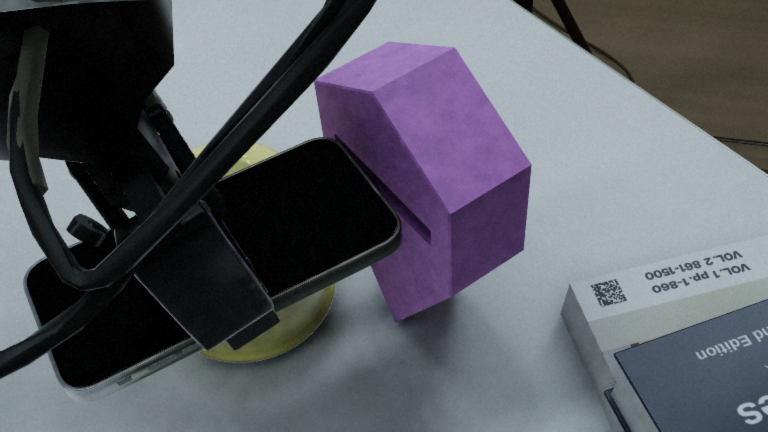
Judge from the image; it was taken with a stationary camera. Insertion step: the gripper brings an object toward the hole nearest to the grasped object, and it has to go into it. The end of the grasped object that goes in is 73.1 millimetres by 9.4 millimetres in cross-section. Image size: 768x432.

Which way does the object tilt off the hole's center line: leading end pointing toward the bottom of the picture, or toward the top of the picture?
Down

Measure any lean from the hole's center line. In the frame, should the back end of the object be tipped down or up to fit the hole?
down

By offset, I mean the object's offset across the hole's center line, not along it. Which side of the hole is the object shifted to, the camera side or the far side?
The camera side, 13.5 mm.

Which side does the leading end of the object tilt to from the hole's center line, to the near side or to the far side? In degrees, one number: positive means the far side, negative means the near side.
-3
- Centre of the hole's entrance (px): (380, 187)
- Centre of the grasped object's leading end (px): (370, 184)
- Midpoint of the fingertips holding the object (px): (225, 273)
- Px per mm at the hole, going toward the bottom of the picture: 2.2
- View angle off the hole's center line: 70°
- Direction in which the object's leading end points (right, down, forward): [0.87, -0.42, 0.28]

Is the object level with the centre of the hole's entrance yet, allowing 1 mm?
No
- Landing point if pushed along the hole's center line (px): (385, 175)
